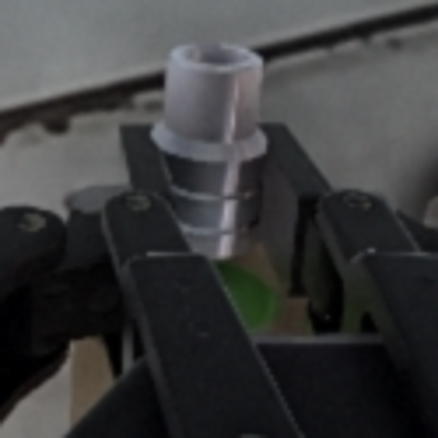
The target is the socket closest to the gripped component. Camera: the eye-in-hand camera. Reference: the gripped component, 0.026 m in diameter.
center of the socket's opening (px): (214, 293)
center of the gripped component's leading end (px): (202, 229)
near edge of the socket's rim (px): (211, 330)
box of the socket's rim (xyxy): [155, 261, 274, 331]
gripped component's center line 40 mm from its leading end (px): (213, 65)
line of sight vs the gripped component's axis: 60°
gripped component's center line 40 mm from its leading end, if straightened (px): (214, 64)
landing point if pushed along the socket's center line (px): (198, 281)

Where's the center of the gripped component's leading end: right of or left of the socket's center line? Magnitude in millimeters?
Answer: left, 4 mm

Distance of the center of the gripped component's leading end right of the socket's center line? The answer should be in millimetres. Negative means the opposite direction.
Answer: -4

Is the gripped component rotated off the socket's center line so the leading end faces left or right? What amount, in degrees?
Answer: 0°

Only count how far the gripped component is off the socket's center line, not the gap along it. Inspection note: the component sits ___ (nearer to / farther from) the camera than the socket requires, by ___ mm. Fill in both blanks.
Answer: Farther from, 4 mm

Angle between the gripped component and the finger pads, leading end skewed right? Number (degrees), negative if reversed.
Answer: 0
